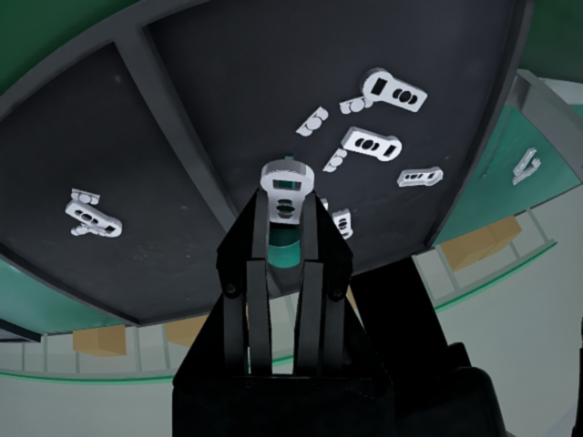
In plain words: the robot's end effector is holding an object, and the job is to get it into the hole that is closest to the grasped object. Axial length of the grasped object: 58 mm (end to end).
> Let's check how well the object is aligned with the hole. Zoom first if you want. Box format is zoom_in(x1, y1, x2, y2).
zoom_in(210, 110, 360, 260)
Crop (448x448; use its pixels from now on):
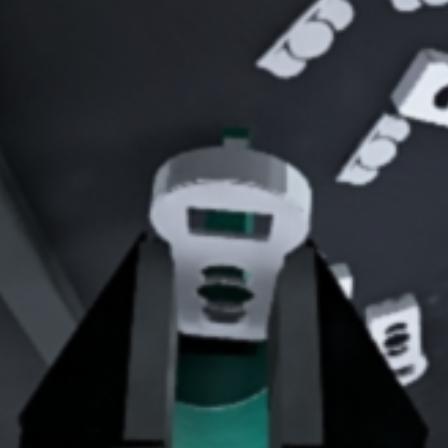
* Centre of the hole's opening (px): [212, 337]
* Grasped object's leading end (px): [224, 320]
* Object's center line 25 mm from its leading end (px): [227, 264]
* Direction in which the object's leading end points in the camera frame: [-0.04, 0.39, 0.92]
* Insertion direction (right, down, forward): [0.05, 0.54, 0.84]
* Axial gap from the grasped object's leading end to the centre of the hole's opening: 4.0 mm
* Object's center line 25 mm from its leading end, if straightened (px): [215, 244]
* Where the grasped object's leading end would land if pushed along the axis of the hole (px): [225, 330]
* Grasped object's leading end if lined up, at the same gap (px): [211, 327]

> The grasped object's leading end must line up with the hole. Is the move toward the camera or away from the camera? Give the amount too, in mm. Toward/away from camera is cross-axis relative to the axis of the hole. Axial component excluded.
Toward, 1.2 mm

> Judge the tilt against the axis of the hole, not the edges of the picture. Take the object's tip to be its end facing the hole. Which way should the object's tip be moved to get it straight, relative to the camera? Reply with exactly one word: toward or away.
toward

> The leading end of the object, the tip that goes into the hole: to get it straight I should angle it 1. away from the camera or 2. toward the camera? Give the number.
2

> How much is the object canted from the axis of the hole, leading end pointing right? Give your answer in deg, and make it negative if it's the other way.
-4

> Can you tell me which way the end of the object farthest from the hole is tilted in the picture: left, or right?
Right
